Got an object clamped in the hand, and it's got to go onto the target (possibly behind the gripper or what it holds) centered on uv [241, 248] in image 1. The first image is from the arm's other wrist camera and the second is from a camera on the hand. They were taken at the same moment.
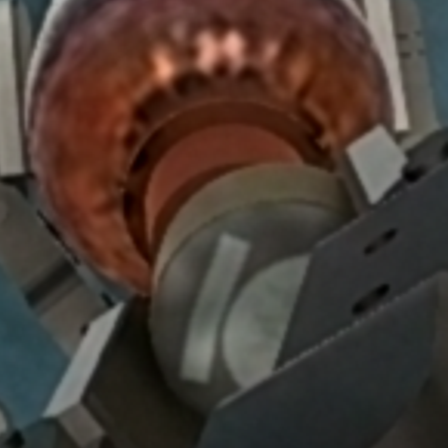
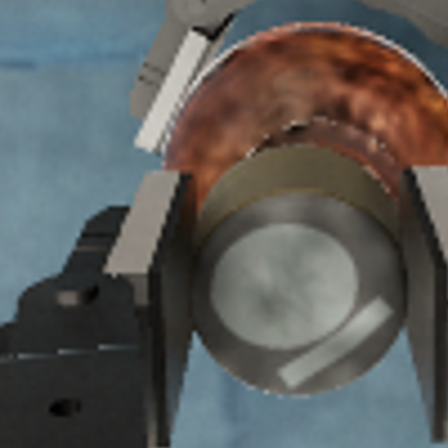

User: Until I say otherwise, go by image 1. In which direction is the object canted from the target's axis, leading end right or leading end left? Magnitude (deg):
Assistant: 4 degrees right
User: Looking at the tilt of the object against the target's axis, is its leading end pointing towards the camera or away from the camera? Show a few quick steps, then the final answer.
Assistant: Leading end at (281, 283)
10 mm back along its center line: (282, 308)
If it were straight, that would be at (292, 320)
The difference has a component of 13.5 px towards the camera
At about 7.55 px/mm, that's 13.5 / 7.55 = 1.8 mm
Its rear end leans asin(1.8 / 10) = 10° that way, so its leading end points away from the camera
Answer: Away
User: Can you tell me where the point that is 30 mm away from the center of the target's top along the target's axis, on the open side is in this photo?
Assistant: (268, 356)
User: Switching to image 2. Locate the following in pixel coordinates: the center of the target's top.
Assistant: (321, 228)
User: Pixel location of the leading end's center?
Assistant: (297, 245)
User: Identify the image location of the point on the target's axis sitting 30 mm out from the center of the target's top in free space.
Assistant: (326, 268)
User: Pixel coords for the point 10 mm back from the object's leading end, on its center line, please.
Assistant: (298, 273)
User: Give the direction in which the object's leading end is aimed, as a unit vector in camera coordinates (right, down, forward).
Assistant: [-0.03, -0.20, 0.98]
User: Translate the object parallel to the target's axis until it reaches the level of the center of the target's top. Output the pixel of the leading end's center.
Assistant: (297, 226)
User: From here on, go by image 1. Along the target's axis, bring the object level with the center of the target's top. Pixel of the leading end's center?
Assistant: (266, 234)
